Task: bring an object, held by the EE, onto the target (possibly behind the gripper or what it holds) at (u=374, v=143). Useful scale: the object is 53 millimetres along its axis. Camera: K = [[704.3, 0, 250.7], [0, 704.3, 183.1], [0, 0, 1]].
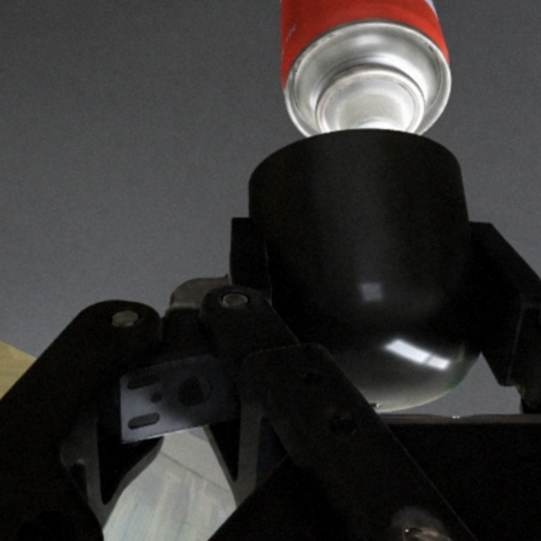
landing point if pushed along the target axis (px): x=345, y=118
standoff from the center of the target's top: 26.2 mm
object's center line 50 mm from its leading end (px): x=371, y=390
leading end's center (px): x=352, y=186
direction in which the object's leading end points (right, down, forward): [-0.01, -0.87, 0.49]
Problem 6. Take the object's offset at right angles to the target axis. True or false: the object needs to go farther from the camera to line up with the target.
True
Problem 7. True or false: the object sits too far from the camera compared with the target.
False
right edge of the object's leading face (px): x=460, y=174
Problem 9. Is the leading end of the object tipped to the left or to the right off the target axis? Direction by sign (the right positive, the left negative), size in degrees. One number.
+1
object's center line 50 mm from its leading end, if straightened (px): x=372, y=365
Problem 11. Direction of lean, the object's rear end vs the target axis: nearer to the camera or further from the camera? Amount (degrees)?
further, 15°
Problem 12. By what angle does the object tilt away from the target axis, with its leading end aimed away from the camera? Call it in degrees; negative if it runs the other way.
-15
